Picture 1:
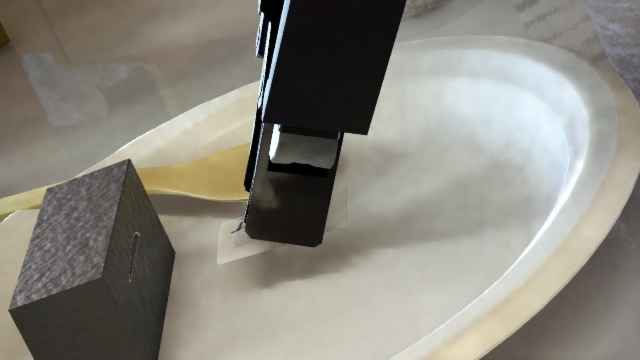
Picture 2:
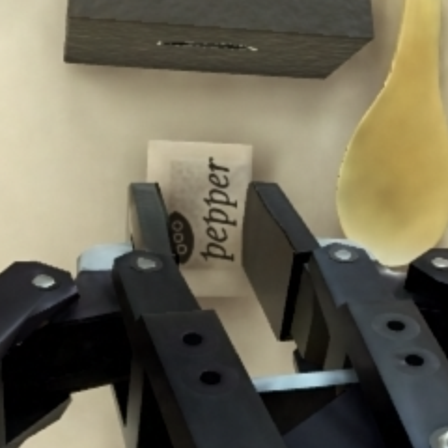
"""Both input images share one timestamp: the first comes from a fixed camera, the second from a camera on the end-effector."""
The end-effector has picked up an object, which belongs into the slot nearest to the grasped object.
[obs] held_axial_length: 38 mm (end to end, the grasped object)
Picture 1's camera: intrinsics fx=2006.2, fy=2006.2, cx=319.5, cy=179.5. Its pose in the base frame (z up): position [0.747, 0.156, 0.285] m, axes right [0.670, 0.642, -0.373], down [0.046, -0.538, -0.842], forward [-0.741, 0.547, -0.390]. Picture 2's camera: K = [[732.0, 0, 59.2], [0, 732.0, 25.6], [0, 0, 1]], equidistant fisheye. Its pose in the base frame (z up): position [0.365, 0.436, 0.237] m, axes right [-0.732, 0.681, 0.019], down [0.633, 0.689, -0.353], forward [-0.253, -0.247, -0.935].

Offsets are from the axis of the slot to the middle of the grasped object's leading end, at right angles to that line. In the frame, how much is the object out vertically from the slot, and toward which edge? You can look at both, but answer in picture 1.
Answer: 5 mm, toward the bottom edge
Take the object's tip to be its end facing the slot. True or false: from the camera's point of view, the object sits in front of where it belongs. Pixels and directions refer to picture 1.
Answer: False
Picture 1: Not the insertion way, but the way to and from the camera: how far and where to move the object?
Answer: 4 mm closer to the camera
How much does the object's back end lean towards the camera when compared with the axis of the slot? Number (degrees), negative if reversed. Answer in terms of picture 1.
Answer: -1
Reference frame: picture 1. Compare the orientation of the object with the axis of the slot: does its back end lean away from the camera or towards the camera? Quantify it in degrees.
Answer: 1° away
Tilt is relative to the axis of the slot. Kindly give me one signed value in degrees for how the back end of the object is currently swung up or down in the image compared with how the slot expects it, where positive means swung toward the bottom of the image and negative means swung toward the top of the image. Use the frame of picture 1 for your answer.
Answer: +3°
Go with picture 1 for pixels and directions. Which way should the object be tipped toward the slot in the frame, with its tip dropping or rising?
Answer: dropping
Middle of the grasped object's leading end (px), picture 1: x=219, y=241
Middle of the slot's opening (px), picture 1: x=132, y=253
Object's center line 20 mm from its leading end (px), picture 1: x=286, y=221
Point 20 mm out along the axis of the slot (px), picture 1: x=198, y=230
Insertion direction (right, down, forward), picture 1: [-0.93, 0.33, 0.16]
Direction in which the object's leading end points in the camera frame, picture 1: [-0.95, 0.29, 0.14]
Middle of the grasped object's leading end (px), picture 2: x=201, y=142
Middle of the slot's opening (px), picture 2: x=200, y=44
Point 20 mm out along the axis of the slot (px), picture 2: x=200, y=122
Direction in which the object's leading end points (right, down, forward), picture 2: [0.07, -0.95, 0.30]
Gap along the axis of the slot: 24 mm
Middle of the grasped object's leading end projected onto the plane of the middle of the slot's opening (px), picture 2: x=202, y=52
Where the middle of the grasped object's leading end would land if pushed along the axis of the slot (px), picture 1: x=142, y=269
